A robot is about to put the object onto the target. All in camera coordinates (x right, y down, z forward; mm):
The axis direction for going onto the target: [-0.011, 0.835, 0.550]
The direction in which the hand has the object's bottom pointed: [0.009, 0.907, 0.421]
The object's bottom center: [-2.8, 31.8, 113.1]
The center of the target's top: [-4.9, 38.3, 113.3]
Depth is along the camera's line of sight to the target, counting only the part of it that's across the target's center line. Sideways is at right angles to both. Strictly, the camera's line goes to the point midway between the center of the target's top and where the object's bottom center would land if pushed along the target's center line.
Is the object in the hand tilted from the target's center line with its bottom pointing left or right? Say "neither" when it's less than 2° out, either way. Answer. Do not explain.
neither
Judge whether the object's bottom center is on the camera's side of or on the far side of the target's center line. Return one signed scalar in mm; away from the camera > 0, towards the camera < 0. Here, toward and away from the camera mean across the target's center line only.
3.3
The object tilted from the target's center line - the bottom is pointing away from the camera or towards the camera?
Towards
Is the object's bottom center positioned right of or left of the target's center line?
Right
